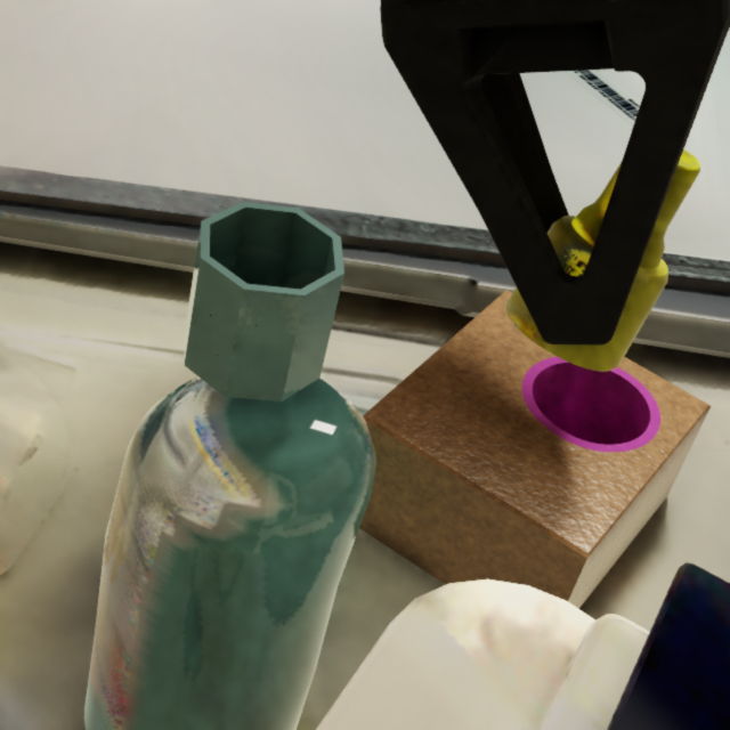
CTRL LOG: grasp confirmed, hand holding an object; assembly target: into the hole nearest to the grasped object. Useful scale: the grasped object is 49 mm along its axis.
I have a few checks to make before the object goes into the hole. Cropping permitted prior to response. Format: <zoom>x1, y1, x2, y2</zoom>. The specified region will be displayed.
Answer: <zoom>330, 200, 690, 560</zoom>
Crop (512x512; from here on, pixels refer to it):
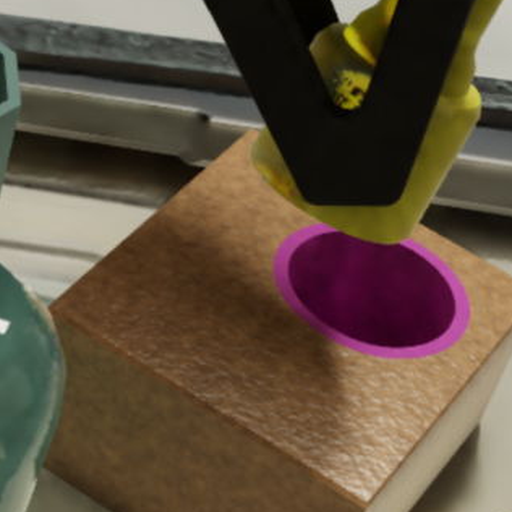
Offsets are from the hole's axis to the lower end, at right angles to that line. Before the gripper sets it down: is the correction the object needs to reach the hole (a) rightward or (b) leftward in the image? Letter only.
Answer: a
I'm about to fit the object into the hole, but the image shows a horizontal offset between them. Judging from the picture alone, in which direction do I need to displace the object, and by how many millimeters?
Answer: Right, 12.2 mm.
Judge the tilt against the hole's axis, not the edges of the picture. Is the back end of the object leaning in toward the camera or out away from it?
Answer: away
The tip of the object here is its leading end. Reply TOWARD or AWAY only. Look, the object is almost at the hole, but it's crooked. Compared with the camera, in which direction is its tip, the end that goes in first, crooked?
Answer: TOWARD
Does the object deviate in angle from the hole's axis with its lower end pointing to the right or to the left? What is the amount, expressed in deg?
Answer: left, 9°
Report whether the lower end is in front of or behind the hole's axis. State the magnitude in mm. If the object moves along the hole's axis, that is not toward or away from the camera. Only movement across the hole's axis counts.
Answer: in front, 14.3 mm
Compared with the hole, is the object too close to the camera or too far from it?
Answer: Too close
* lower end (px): [327, 196]
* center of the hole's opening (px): [371, 287]
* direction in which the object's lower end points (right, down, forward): [-0.43, 0.82, 0.38]
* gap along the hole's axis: 25.8 mm
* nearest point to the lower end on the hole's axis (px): [417, 174]
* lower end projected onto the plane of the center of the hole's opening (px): [285, 310]
